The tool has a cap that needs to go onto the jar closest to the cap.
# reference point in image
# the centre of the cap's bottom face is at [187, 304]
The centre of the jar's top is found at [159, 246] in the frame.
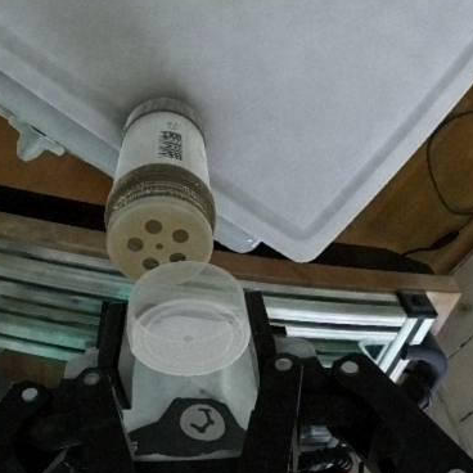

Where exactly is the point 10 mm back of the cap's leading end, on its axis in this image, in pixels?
[187, 323]

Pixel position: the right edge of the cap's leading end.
[244, 303]

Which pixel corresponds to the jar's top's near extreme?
[158, 200]

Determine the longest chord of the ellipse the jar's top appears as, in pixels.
108 px

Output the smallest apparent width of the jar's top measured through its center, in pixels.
87 px

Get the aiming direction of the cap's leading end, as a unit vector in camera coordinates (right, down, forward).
[-0.07, -0.42, 0.90]

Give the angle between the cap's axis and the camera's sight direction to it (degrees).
45°

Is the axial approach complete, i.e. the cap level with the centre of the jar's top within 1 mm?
no

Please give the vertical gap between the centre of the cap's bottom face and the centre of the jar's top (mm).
8 mm

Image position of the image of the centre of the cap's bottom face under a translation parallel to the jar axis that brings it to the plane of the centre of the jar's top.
[186, 291]

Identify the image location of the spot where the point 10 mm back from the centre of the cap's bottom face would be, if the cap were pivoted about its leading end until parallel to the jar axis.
[188, 323]

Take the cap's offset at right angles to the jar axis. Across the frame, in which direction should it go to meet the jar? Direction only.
left

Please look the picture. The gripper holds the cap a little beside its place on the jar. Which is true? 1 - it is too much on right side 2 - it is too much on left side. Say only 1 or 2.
1

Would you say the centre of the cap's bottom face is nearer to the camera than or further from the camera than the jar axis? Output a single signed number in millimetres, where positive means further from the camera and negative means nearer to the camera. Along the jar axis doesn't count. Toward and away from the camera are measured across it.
22
